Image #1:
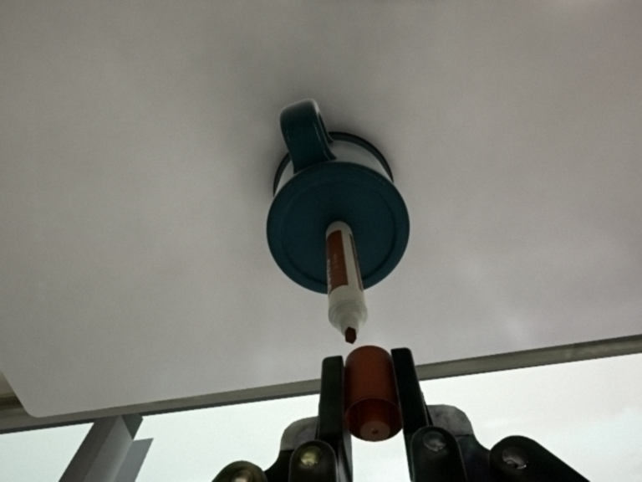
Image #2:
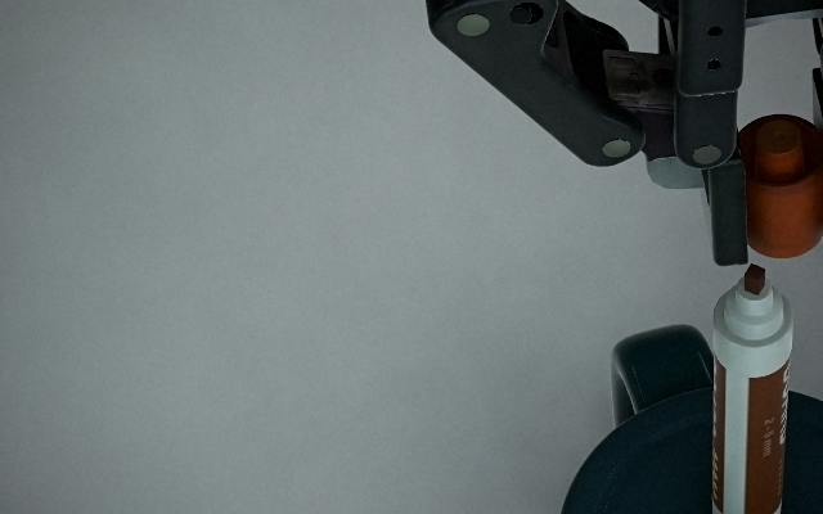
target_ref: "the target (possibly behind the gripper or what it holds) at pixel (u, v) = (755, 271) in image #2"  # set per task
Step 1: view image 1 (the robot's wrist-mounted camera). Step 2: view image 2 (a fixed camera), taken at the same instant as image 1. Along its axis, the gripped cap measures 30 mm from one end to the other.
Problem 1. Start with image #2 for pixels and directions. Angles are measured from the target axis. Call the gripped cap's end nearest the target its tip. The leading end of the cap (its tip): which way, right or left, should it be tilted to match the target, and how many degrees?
Left, 3°
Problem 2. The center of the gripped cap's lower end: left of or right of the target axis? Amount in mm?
right, 6 mm
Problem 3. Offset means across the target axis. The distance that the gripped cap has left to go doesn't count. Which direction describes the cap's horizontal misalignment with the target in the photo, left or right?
Right
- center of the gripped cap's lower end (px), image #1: [369, 364]
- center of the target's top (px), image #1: [351, 340]
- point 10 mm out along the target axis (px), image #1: [353, 356]
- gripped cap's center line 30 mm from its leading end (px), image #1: [374, 430]
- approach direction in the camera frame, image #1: [-0.01, -0.41, 0.91]
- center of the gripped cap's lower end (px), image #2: [782, 225]
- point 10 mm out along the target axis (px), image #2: [755, 244]
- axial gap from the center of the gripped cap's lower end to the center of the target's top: 16 mm
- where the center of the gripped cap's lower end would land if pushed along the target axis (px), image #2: [780, 268]
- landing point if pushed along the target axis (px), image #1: [364, 338]
